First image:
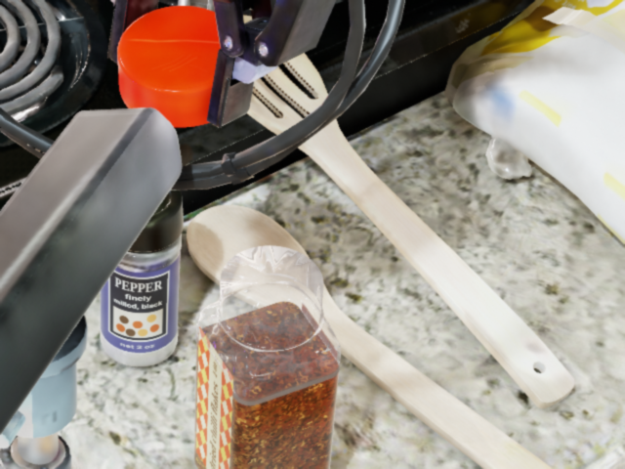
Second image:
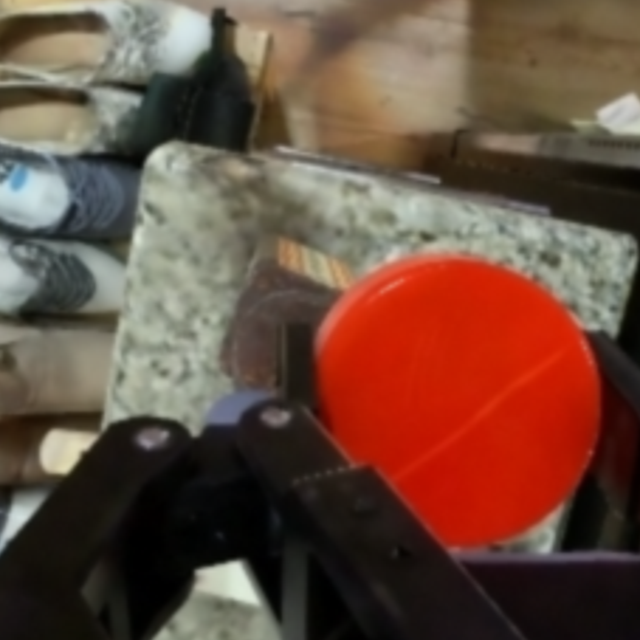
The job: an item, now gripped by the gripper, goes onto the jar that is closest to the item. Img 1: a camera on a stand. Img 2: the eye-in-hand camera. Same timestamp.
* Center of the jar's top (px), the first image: (272, 281)
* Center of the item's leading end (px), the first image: (183, 83)
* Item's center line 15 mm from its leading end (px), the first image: (181, 58)
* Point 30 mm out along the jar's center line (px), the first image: (275, 236)
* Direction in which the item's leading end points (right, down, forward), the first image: [0.00, 0.67, 0.74]
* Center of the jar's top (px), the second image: (296, 368)
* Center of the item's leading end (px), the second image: (435, 384)
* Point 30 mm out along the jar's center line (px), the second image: (296, 394)
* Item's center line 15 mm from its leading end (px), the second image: (449, 400)
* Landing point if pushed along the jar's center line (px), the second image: (375, 276)
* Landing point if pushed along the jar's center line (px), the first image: (176, 289)
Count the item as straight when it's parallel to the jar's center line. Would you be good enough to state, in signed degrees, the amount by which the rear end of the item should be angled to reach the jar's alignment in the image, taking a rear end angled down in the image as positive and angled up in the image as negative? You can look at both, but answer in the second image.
+6°
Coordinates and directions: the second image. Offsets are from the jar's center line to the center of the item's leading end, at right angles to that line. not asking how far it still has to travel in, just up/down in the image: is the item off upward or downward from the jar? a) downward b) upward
b
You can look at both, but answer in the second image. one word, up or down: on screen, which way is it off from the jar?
up
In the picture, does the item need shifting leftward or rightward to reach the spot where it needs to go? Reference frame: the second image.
It needs shifting leftward.
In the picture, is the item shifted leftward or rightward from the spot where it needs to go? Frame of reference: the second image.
It's shifted rightward.
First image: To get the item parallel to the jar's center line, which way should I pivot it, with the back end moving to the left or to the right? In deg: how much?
4° right
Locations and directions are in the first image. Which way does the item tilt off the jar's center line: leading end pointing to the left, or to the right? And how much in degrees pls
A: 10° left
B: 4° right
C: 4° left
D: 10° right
B
